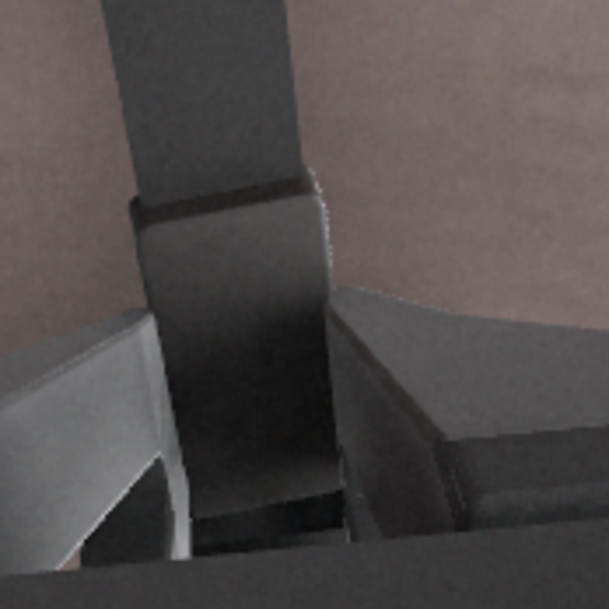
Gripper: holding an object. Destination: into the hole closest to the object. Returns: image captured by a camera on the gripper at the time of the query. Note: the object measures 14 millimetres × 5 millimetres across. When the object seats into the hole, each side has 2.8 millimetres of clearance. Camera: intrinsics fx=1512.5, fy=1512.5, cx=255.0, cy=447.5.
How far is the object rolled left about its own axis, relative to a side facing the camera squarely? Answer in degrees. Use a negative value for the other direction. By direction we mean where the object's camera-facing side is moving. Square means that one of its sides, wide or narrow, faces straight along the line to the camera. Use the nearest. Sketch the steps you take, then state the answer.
Across its leading end, its midline runs from (187, 504) to (347, 471)
Square to the camera, that would run from (186, 500) to (348, 475)
So it's rolled about 5° right
Final answer: -5
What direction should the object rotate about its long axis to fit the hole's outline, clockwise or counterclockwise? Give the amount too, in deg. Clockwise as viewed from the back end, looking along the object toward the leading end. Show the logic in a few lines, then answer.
Across its leading end, its midline runs from (187, 504) to (347, 471)
Matched to the hole, that would run from (186, 498) to (348, 477)
So it's rolled about 7° counterclockwise
Final answer: Clockwise, 7 deg
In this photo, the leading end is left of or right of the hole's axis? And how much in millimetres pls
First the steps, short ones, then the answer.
Leading end at (267, 488), hole at (270, 494)
Gap along the axis ≈ 1.3 mm
Pushed straight in, it lands at (268, 498)
Its miss has a component of 2.1 px left
Scale that way ≈ 11.59 px/mm
Offset = 2.1 / 11.59 = 0.2 mm
Final answer: Left, 0.2 mm
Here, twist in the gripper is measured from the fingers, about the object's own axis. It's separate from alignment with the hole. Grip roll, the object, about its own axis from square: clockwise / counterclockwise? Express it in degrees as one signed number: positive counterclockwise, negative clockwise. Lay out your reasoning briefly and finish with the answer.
Across its leading end, its midline runs from (187, 504) to (347, 471)
Square in the fingers, that would run from (186, 496) to (349, 480)
So it's rolled about 9° counterclockwise
Final answer: 9
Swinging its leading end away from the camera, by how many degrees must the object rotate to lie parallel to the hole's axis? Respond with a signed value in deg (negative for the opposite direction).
-1
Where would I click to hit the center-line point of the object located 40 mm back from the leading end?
(204, 67)
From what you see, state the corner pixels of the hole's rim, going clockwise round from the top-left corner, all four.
(157, 466), (375, 441), (390, 523), (159, 549)
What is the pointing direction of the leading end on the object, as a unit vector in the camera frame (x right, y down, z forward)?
[0.11, 0.73, 0.67]
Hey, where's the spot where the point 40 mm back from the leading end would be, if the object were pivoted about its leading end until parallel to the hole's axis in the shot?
(213, 61)
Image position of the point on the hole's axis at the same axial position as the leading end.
(269, 483)
